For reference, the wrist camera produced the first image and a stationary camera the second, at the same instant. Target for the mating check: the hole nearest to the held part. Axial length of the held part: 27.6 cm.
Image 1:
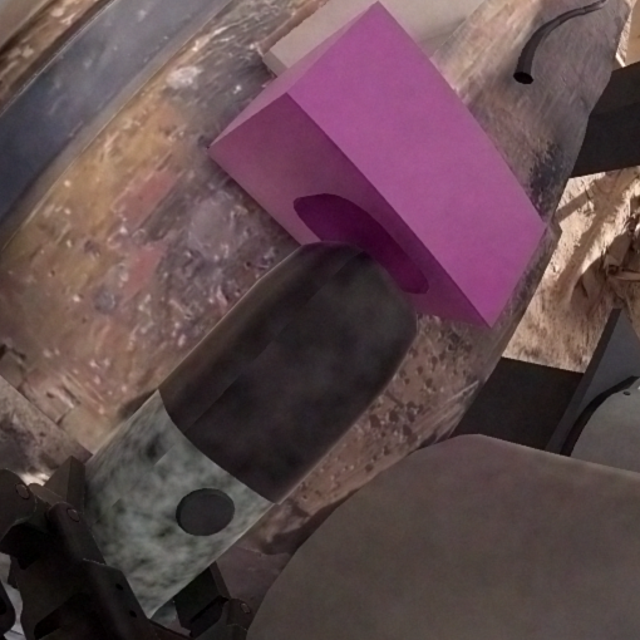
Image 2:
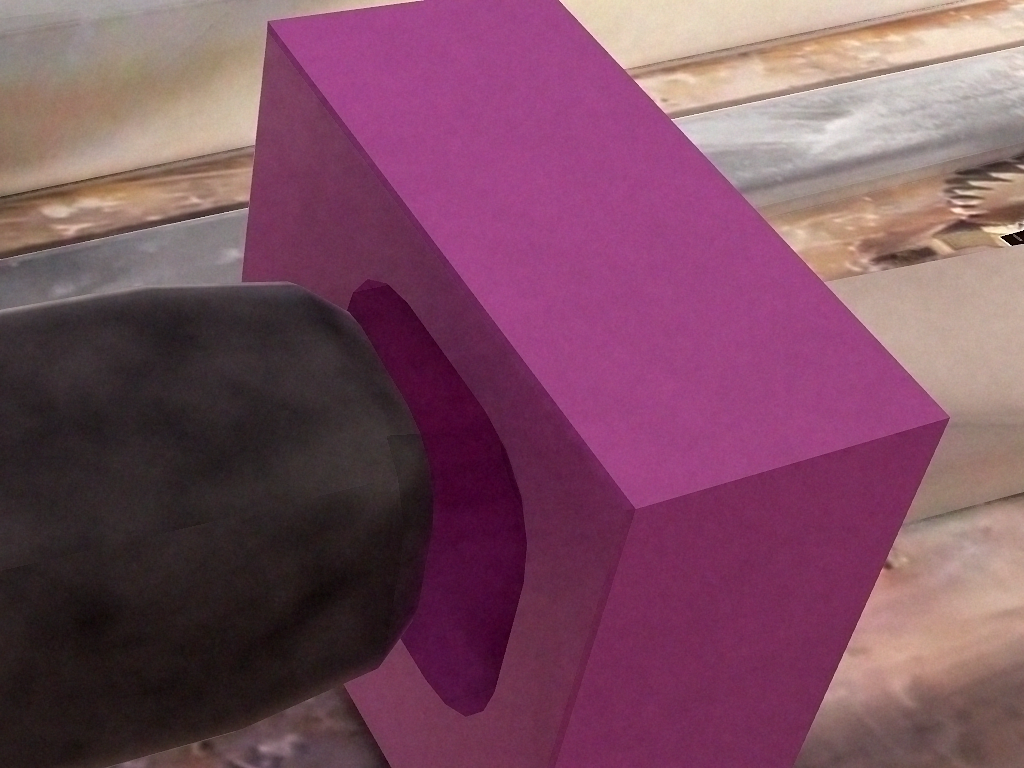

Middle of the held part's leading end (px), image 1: (367, 278)
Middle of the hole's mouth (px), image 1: (358, 246)
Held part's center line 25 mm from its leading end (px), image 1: (326, 326)
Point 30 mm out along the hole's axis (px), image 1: (316, 300)
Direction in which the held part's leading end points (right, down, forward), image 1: [0.68, -0.71, 0.20]
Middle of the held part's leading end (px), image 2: (369, 468)
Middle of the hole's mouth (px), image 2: (416, 499)
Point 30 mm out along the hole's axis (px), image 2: (244, 545)
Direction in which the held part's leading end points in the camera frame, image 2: [0.89, -0.19, 0.41]
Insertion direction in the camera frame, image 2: [0.86, -0.21, 0.46]
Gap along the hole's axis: 13 mm
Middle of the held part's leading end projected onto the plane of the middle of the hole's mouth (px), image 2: (444, 448)
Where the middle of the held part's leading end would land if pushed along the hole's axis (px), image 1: (385, 254)
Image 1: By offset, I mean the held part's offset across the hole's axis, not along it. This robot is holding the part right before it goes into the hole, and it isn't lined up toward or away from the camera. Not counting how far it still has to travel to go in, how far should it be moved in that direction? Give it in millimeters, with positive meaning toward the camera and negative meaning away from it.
-12 mm
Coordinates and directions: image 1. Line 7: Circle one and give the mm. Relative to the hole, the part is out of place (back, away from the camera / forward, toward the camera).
Forward, toward the camera, 12 mm
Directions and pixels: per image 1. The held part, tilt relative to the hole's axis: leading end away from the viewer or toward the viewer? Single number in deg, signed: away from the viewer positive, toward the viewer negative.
0
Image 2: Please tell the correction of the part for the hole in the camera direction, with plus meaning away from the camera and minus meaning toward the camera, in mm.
+15 mm
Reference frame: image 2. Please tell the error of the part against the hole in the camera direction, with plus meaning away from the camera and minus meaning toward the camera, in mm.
-15 mm
